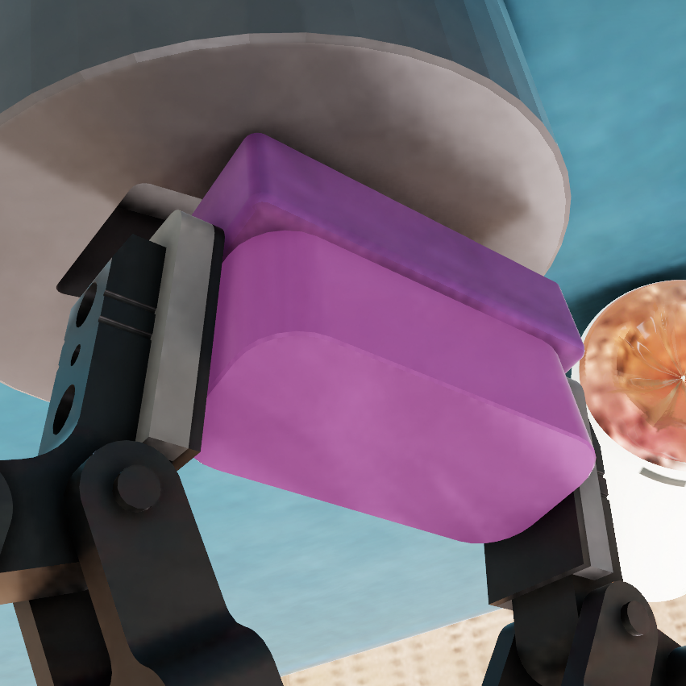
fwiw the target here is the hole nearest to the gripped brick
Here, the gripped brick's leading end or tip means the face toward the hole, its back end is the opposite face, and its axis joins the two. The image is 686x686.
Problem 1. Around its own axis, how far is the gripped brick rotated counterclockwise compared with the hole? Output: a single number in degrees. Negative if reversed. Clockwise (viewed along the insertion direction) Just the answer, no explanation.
-0.3

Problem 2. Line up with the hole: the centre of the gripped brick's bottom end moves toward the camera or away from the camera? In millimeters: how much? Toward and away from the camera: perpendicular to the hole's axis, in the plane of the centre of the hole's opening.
away, 9.4 mm

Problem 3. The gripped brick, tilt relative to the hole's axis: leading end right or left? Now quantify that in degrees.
right, 1.8°

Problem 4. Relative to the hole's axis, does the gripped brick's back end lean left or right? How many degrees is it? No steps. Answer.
left, 1.8°

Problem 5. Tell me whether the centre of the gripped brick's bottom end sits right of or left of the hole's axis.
right

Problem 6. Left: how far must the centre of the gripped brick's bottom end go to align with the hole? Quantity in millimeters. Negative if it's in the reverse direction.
18.5

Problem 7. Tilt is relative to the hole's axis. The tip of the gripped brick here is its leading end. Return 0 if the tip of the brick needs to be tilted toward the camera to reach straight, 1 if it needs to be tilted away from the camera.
0
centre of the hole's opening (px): [263, 281]
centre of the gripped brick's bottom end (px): [368, 279]
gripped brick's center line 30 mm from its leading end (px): [394, 409]
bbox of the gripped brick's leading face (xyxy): [150, 126, 564, 393]
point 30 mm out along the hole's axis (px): [285, 427]
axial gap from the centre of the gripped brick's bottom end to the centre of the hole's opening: 9.7 mm
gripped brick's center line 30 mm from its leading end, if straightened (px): [403, 436]
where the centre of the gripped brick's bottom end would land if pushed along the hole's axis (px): [358, 234]
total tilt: 15.8°
